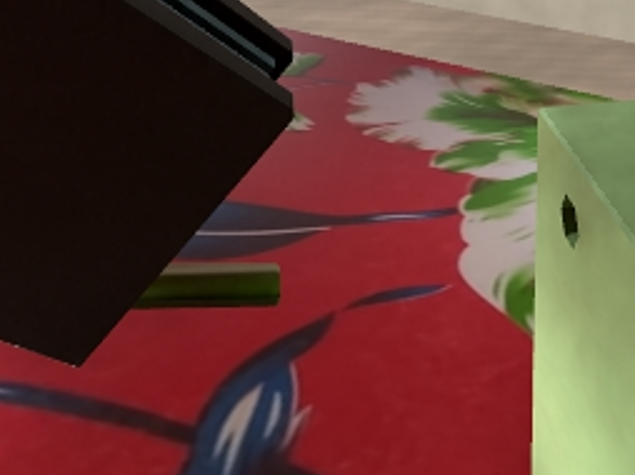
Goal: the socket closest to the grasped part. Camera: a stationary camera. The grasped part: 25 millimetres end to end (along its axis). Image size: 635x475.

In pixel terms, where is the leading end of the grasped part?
(279, 284)

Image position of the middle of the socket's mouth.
(569, 221)

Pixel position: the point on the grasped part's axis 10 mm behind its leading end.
(166, 286)

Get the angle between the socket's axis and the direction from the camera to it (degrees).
74°

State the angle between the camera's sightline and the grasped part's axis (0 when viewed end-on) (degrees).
88°

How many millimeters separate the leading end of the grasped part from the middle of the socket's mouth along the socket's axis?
30.4 mm

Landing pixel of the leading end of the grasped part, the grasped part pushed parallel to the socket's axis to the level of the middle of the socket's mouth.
(569, 243)
